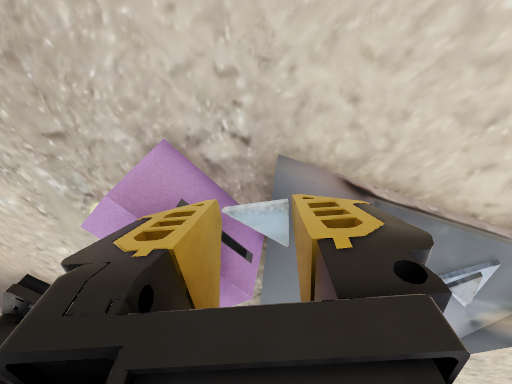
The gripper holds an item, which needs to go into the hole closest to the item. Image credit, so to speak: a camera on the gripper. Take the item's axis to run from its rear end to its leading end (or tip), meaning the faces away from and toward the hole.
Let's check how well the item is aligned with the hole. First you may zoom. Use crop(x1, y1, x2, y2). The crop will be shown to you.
crop(150, 140, 340, 330)
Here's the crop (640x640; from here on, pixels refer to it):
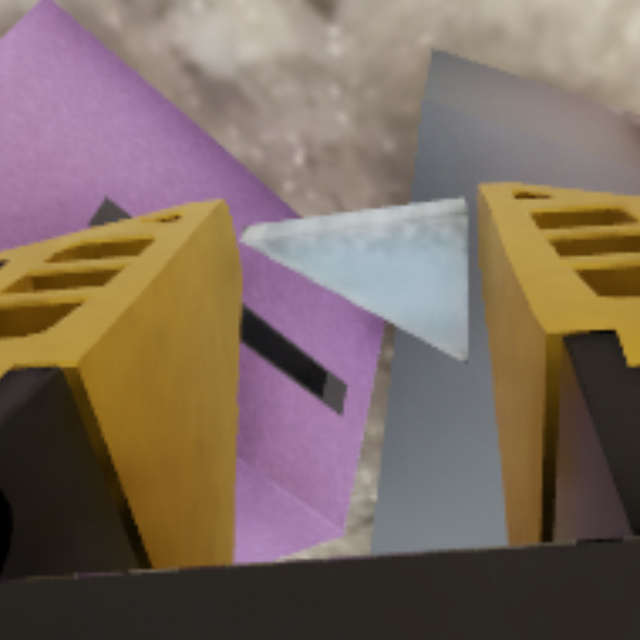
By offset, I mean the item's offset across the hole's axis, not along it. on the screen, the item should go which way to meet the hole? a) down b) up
b
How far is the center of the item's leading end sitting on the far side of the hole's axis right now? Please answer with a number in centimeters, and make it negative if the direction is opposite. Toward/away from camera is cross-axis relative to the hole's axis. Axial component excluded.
0.1
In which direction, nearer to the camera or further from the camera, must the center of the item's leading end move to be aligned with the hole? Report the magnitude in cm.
0.1 cm nearer
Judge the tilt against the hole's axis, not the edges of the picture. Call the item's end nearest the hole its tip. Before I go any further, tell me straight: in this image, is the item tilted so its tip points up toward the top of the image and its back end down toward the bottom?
No
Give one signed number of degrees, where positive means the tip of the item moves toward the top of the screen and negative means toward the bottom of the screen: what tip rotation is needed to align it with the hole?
10
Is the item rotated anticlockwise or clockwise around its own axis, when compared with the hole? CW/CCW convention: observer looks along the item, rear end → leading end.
anticlockwise
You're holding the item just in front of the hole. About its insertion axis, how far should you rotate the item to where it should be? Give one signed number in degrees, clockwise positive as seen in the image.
+7°
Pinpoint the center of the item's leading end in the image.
[360, 299]
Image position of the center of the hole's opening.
[229, 312]
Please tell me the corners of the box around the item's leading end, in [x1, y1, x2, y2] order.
[240, 226, 467, 365]
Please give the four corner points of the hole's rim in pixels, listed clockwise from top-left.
[129, 218], [328, 373], [321, 400], [115, 243]
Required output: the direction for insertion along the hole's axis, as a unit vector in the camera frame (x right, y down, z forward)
[-0.70, 0.47, 0.53]
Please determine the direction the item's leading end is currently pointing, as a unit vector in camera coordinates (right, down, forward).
[-0.61, 0.63, 0.48]
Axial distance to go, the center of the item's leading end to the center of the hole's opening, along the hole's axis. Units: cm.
2.5 cm
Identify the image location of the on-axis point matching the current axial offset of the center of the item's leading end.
[328, 250]
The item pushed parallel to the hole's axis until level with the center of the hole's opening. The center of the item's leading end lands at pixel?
[258, 356]
